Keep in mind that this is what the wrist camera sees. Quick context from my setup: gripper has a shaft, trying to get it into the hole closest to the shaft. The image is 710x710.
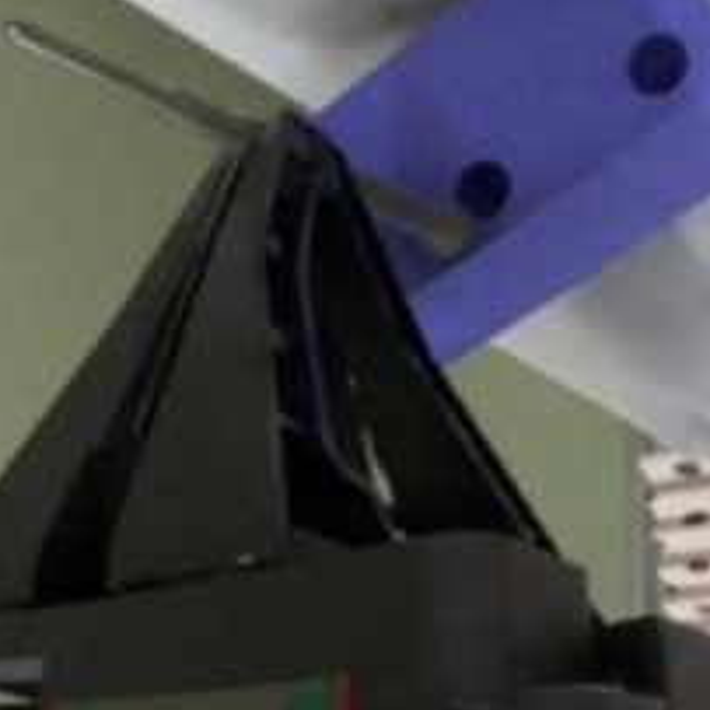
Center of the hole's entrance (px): (482,190)
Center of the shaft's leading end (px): (449,230)
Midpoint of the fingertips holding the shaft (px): (292,157)
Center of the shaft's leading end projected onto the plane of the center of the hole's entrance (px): (452,232)
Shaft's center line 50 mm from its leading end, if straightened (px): (276,158)

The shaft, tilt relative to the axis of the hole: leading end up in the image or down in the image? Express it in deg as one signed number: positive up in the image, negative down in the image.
-1.0

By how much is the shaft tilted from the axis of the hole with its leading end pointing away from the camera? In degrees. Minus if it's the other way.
-1.5

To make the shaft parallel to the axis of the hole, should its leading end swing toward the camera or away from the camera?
Away
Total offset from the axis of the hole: 9.2 mm
